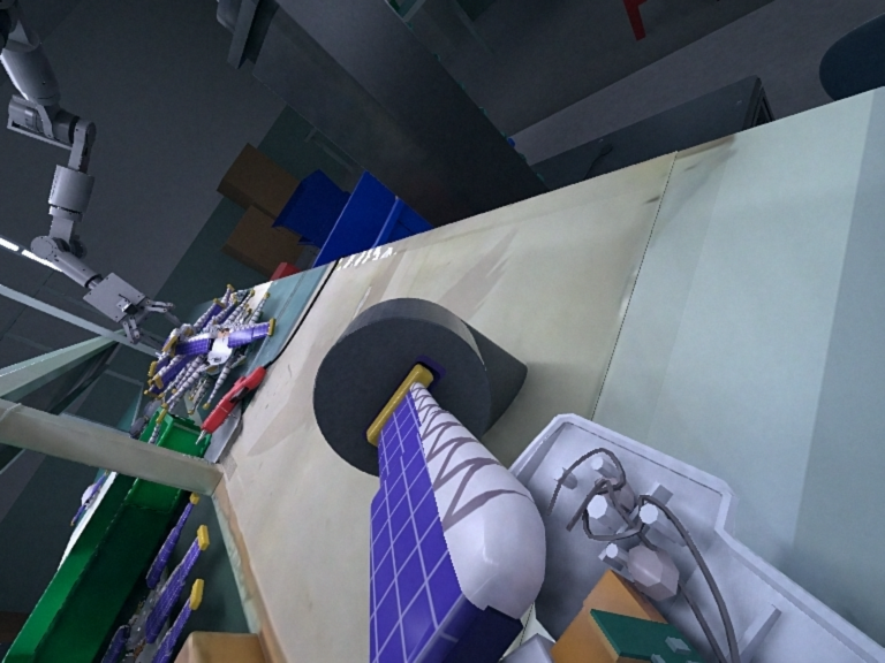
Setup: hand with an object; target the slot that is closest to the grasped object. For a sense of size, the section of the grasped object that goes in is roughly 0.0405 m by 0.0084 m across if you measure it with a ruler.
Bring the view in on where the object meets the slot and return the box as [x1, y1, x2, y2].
[80, 193, 550, 663]
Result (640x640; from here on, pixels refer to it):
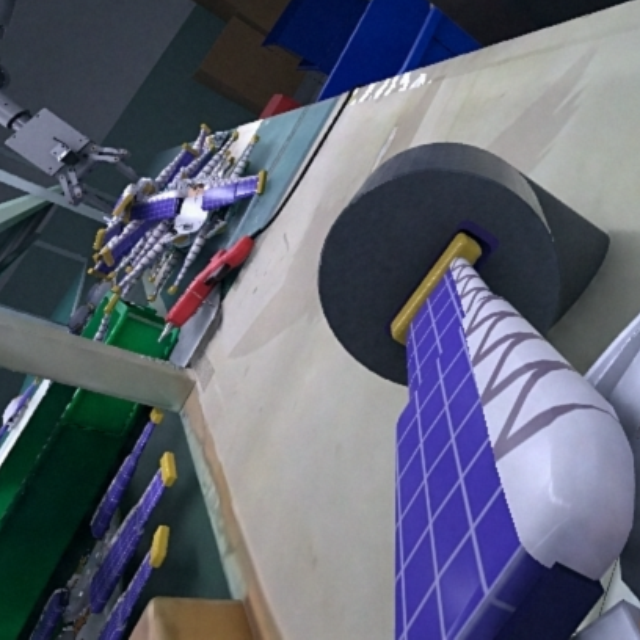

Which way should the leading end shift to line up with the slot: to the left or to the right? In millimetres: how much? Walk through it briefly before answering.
Leading end at (433, 283), slot at (440, 287)
Gap along the axis ≈ 4.0 mm
Pushed straight in, it lands at (434, 278)
Its miss has a component of 6.9 px to the left
Scale that way ≈ 2.88 px/mm
Offset = 6.9 / 2.88 = 2.4 mm
=> Right, 2.4 mm

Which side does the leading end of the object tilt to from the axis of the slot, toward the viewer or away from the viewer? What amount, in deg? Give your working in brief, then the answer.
Leading end at (433, 283)
50 mm back along its center line: (456, 354)
If it were straight, that would be at (419, 370)
The difference has a component of 18.5 px toward the viewer
At about 3.49 px/mm, that's 18.5 / 3.49 = 5.3 mm
Its back end leans asin(5.3 / 50) = 6° that way, so its leading end points away from the viewer
=> Away, 6 deg

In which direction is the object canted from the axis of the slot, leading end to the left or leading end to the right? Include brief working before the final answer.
Leading end at (433, 283)
50 mm back along its center line: (456, 354)
If it were straight, that would be at (419, 370)
The difference has a component of 34.8 px to the right
At about 3.97 px/mm, that's 34.8 / 3.97 = 8.8 mm
Its back end leans asin(8.8 / 50) = 10° that way, so its leading end points to the left
=> Left

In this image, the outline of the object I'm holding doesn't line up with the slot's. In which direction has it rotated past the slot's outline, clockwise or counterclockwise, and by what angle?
Clockwise, 3°.

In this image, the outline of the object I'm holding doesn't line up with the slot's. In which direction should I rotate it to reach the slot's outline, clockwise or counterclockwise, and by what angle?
Counterclockwise, 3°.

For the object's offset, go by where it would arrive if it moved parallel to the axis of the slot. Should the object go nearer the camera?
No

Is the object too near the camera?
Yes

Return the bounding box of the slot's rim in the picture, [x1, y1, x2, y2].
[388, 225, 494, 344]

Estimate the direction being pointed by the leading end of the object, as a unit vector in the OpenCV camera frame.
[-0.22, -0.19, 0.96]
